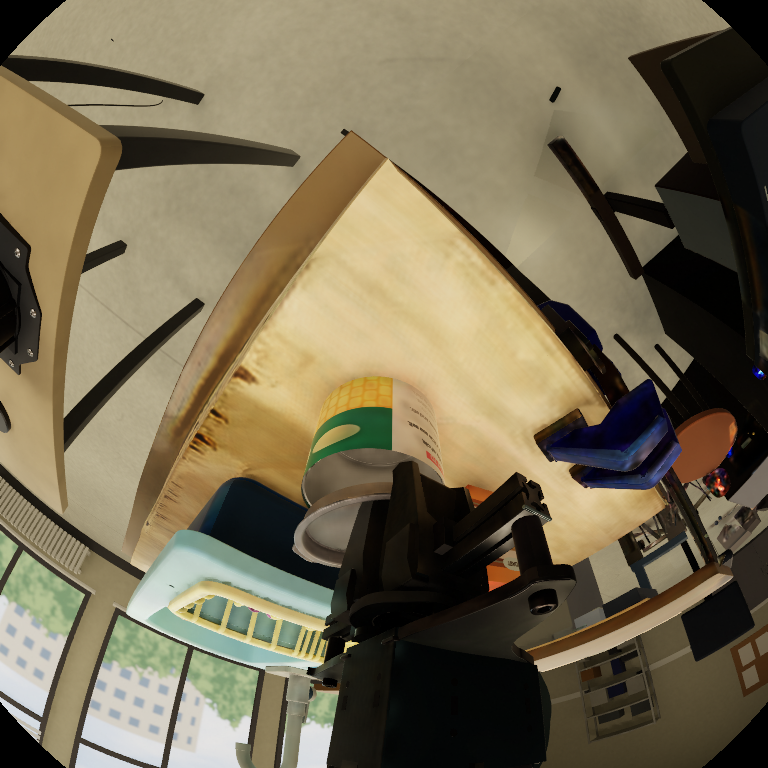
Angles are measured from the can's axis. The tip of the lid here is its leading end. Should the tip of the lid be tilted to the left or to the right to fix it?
The tip should be tilted to the right.
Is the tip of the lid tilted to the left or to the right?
The tip is tilted to the left.
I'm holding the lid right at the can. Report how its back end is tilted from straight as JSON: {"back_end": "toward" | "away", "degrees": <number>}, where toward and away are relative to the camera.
{"back_end": "away", "degrees": 3}
